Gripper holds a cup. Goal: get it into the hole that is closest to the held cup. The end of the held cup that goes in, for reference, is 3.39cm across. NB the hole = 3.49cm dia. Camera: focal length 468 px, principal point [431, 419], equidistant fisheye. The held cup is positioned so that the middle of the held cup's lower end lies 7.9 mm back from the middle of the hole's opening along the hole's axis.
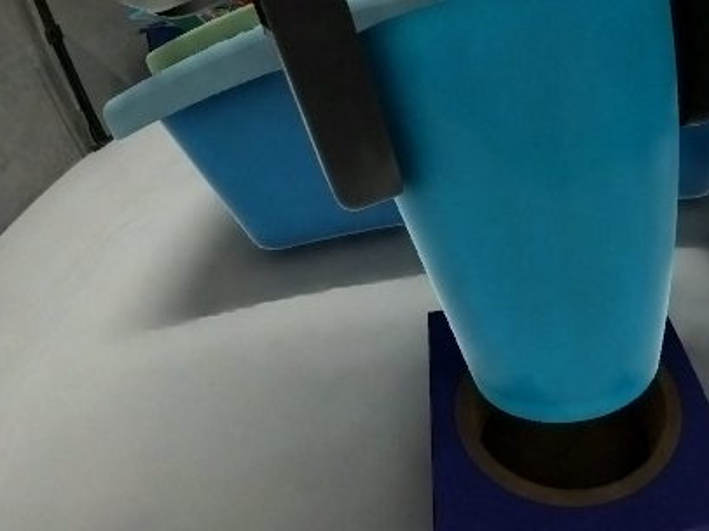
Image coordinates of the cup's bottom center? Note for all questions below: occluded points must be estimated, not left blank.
[565, 360]

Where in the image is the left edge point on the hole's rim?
[472, 392]

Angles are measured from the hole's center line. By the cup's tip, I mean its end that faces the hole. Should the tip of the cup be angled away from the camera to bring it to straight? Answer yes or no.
yes

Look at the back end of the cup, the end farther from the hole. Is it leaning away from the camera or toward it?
Away

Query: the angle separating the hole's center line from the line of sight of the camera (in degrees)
38

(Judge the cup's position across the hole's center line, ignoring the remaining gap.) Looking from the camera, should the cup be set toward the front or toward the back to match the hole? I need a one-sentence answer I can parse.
It should be set toward the front.

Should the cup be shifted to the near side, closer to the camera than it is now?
Yes

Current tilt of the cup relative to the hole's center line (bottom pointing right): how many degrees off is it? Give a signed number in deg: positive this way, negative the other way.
8

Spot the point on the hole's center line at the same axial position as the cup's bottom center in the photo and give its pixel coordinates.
[571, 369]

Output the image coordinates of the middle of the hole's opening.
[569, 399]

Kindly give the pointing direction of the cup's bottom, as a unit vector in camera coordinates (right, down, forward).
[0.27, 0.72, 0.64]

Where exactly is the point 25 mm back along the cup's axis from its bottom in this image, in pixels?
[543, 215]
